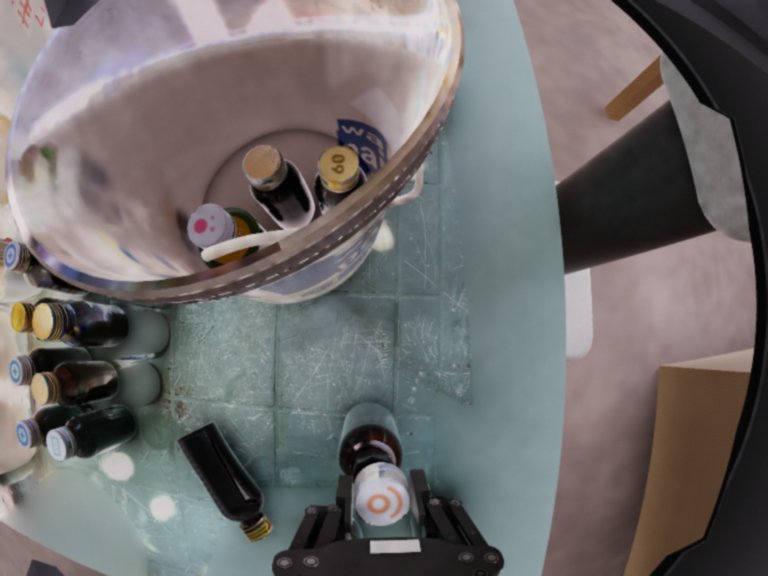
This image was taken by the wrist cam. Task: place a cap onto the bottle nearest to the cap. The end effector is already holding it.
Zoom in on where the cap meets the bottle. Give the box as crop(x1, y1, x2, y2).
crop(330, 450, 430, 550)
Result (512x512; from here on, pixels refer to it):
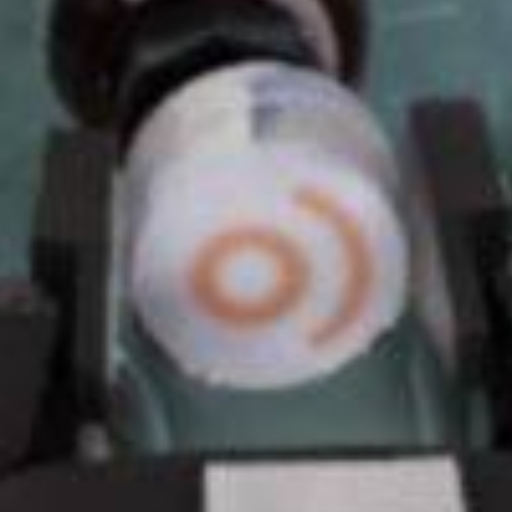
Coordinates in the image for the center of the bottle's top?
(226, 136)
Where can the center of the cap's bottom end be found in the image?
(257, 191)
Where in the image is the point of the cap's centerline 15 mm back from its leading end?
(265, 249)
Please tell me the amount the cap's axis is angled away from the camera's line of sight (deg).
25°
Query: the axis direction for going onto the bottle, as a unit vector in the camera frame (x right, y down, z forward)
[-0.06, 0.11, 0.99]
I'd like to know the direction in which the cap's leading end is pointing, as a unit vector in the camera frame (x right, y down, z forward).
[-0.06, 0.11, 0.99]
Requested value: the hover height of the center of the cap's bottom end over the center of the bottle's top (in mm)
12.6 mm
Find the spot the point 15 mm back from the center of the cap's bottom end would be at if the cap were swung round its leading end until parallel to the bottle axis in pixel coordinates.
(264, 249)
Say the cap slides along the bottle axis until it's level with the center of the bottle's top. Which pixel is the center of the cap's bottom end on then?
(252, 147)
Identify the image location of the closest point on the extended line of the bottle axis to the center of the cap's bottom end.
(230, 179)
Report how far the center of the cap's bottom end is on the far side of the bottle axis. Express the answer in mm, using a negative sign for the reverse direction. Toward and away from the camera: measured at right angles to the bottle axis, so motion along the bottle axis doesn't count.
1.8
